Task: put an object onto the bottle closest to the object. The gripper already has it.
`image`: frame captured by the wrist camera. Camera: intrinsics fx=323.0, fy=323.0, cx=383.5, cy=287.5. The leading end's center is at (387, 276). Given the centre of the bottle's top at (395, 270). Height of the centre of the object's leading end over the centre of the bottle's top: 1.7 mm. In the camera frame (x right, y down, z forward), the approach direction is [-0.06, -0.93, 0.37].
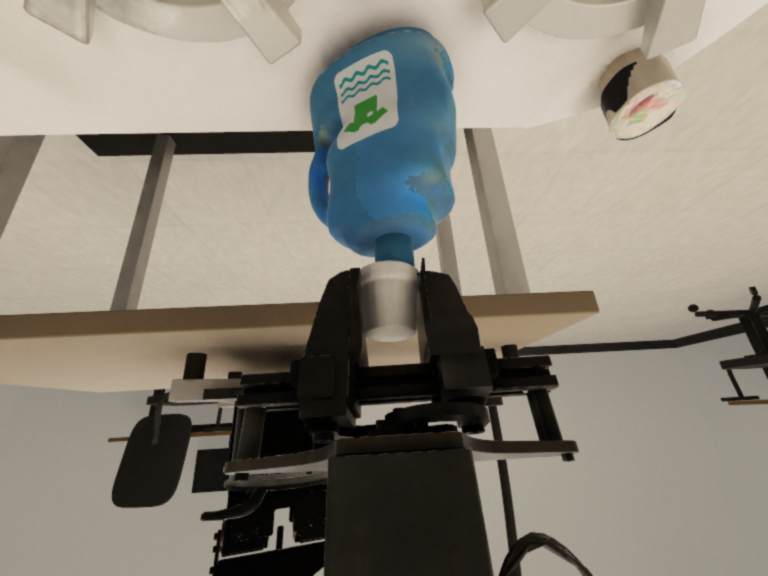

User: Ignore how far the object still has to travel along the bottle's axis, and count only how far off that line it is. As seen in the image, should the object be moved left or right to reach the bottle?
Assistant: Right

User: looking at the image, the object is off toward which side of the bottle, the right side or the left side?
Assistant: the left side

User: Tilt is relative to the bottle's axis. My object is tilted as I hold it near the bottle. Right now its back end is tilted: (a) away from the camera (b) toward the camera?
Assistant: b

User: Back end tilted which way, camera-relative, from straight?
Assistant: Toward the camera.
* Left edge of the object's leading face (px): (356, 278)
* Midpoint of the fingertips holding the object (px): (387, 276)
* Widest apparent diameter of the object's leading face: 63 px
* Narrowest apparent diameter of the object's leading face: 30 px
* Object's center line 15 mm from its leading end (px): (389, 311)
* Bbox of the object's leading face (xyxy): [356, 259, 419, 289]
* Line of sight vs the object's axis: 62 degrees
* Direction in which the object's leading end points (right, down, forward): [-0.04, -0.90, 0.44]
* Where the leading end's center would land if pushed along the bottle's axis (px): (387, 272)
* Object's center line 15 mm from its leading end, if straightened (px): (390, 312)
